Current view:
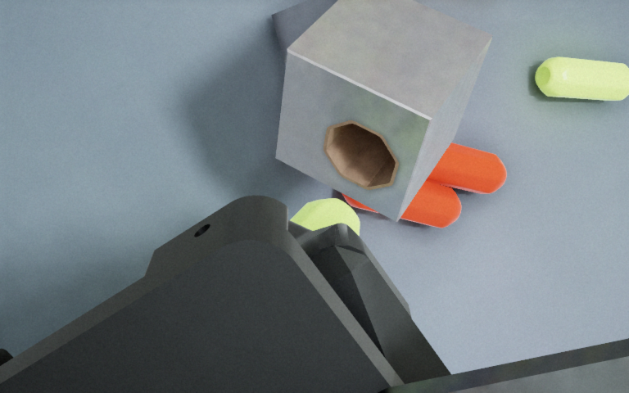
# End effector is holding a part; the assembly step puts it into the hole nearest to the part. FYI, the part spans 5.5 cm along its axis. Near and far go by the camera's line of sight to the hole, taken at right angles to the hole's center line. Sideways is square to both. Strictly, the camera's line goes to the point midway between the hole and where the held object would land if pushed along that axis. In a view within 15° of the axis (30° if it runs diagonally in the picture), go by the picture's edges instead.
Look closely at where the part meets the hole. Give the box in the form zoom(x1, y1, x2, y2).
zoom(260, 40, 480, 260)
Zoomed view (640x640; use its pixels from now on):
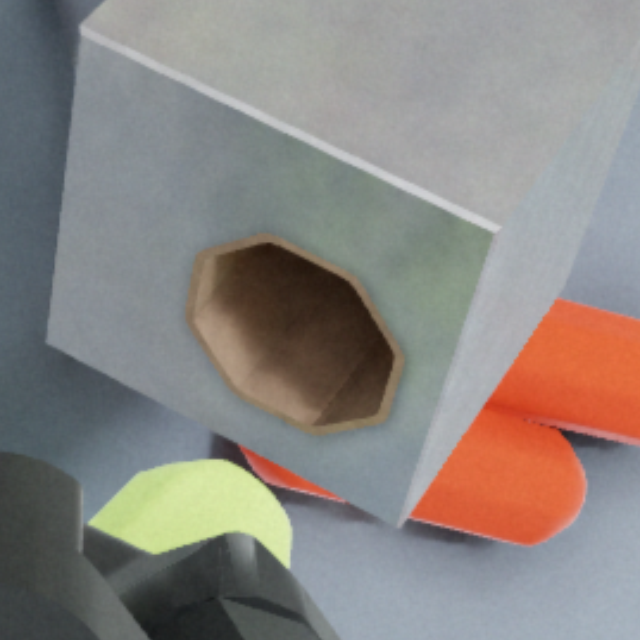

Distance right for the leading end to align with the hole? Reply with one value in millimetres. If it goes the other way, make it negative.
-6.4

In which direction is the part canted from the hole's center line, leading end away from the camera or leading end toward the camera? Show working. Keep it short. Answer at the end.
If it were straight, the part would be seen about 53° from end-on
It's seen about 65° from end-on
Its tail end leans 65 - 53 = 12° away from the camera, so its leading end points toward the camera
Final answer: toward

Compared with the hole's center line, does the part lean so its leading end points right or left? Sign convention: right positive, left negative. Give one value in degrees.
6

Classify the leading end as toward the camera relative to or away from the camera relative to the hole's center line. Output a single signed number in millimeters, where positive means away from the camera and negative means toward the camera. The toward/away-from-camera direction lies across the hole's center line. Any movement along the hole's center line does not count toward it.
7.8

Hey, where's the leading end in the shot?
(248, 501)

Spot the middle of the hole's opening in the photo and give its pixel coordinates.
(291, 337)

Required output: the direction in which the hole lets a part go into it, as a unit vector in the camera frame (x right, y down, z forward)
[0.51, -0.62, 0.60]

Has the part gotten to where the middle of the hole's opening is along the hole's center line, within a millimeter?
no

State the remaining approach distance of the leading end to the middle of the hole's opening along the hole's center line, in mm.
13.1 mm

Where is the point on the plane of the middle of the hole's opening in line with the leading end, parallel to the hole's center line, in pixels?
(310, 417)
